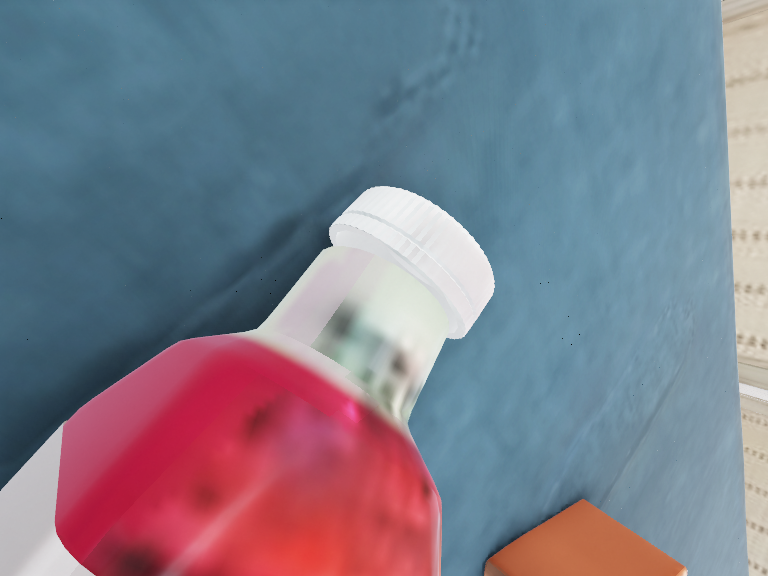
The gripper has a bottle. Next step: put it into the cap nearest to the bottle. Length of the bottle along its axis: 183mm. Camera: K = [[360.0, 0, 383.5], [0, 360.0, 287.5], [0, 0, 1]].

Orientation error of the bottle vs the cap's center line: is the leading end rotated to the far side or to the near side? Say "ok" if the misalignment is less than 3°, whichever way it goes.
Far side

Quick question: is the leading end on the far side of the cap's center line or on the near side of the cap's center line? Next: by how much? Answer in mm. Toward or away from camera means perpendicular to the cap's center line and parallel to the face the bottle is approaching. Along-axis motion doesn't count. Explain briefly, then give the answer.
Leading end at (381, 297), cap at (394, 284)
Gap along the axis ≈ 4.7 mm
Pushed straight in, it lands at (394, 281)
Its miss has a component of 2.7 px to the near side
Scale that way ≈ 1.23 px/mm
Offset = 2.7 / 1.23 = 2.2 mm
So: Near side, 2.2 mm

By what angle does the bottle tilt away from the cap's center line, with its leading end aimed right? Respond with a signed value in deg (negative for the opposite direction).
-7
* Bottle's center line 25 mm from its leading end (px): (318, 397)
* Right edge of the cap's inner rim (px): (452, 333)
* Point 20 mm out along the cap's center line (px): (337, 352)
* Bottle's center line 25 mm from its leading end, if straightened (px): (305, 388)
